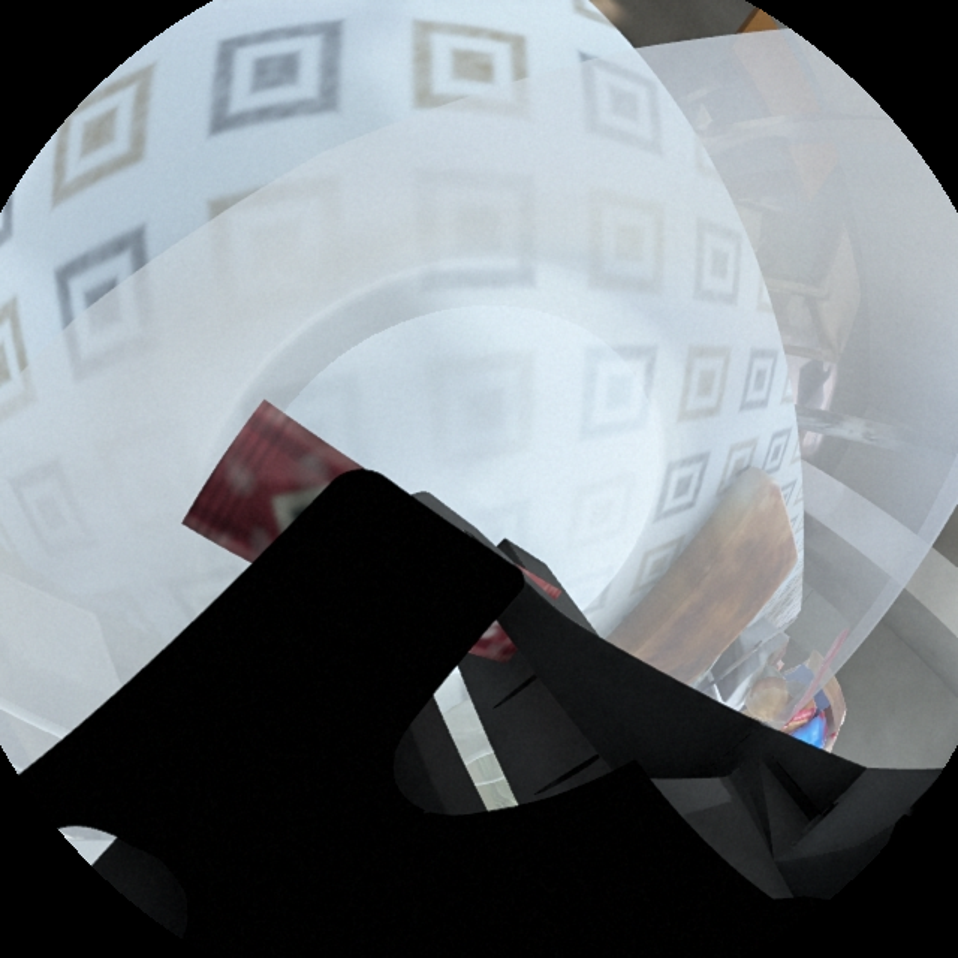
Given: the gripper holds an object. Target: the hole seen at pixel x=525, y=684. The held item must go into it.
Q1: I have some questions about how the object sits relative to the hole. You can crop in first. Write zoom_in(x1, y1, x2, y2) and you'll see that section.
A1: zoom_in(140, 240, 720, 820)
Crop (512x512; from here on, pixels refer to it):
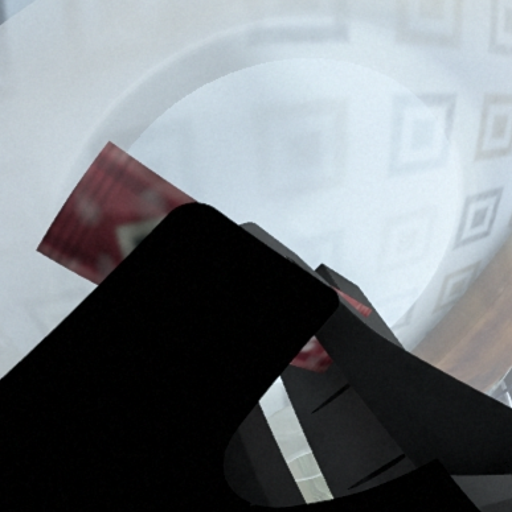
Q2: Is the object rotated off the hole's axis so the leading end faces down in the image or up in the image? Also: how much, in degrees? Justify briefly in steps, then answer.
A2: Leading end at [347, 343]
50 mm back along its center line: [220, 285]
If it were straight, that would be at [221, 287]
The difference has a component of 2.1 px up in the image
At about 4.39 px/mm, that's 2.1 / 4.39 = 0.5 mm
Its rear end leans asin(0.5 / 50) = 1° that way, so its leading end points down in the image
So: down, 1 degree
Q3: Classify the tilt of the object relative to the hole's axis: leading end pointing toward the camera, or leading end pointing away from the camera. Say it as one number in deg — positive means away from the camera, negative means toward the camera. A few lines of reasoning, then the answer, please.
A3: If it were straight, the object would be seen about 37° from end-on
It's seen about 38° from end-on
Its rear end leans 38 - 37 = 1° away from the camera, so its leading end points toward the camera
So: -1
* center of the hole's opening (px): [339, 392]
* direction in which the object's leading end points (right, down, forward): [0.66, 0.51, 0.55]
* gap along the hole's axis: 4.7 mm
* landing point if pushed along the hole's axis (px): [355, 346]
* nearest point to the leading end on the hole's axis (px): [331, 390]
